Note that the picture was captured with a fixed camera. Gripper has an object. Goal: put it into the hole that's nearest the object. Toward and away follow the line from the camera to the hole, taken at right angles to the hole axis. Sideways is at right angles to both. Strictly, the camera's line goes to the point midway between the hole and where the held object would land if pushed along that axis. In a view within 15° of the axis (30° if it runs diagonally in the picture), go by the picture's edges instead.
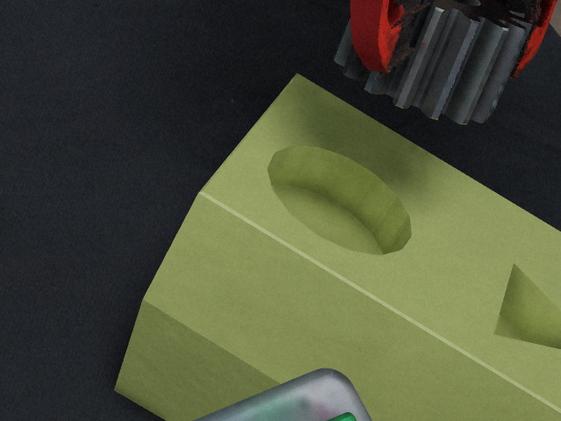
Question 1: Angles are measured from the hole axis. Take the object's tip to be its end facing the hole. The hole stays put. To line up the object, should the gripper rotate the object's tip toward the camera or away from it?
Rotate the tip 8° away from the camera.

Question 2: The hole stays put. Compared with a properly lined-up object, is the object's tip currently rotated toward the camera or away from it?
The tip is rotated 8° toward the camera.

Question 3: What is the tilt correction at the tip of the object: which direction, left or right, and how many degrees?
Left, 9°

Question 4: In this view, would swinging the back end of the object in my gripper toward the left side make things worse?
Yes
